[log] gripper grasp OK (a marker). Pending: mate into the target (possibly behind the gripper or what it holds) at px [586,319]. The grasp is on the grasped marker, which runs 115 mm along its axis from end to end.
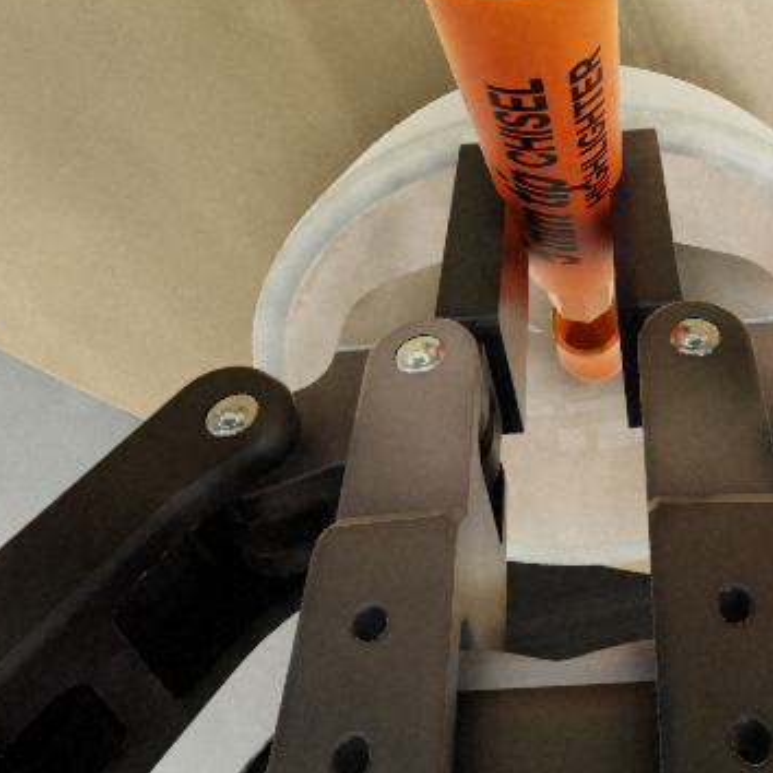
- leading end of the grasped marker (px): (581, 291)
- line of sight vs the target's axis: 14.4°
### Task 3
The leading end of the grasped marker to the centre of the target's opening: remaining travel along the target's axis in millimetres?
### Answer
Can't tell exactly from nearly end-on: roughly 16 to 38 mm. A look from the side would settle it.
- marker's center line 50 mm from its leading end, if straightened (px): (562, 200)
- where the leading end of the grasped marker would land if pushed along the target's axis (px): (589, 327)
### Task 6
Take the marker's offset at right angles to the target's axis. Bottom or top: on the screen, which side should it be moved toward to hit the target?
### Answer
top
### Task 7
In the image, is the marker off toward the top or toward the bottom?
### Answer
Bottom
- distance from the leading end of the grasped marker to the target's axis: 1.9 mm
